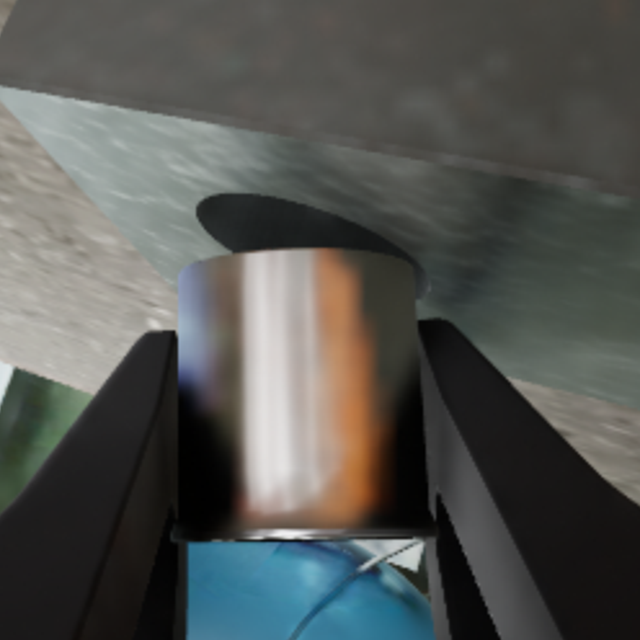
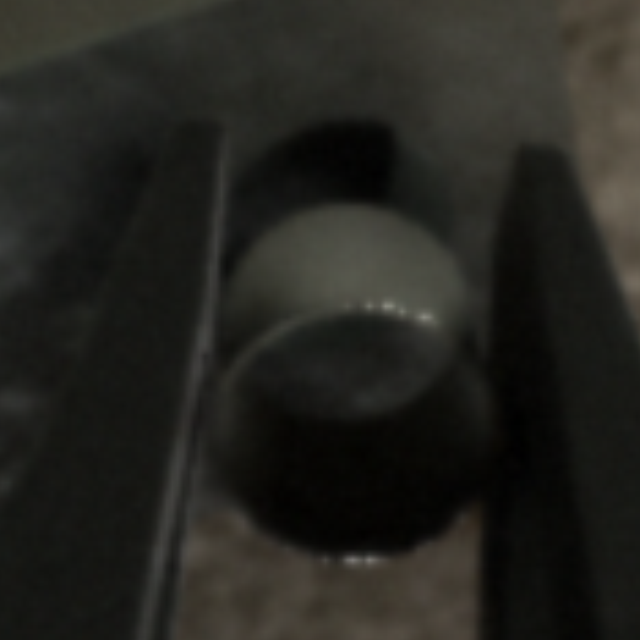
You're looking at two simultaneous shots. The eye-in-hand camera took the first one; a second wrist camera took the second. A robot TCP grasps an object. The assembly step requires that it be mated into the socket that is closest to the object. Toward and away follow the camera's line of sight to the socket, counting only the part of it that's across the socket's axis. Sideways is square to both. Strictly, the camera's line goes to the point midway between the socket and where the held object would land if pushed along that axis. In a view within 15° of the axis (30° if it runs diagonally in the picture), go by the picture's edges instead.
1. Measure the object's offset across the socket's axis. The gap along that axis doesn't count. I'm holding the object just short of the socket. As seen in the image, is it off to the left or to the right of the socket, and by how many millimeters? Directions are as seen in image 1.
To the left, 0.6 mm
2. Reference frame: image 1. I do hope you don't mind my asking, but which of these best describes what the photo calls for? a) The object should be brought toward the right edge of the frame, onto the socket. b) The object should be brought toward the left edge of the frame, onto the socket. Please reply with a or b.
a
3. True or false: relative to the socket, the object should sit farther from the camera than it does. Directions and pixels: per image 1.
True
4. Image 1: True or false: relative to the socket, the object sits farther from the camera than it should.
False
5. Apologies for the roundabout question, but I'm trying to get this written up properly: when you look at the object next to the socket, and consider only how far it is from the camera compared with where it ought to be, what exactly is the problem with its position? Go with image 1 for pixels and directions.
It's too close to the camera
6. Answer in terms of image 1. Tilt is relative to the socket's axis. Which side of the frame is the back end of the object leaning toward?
Right
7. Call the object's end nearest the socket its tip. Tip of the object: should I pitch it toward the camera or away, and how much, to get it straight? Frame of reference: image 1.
Away, 5°
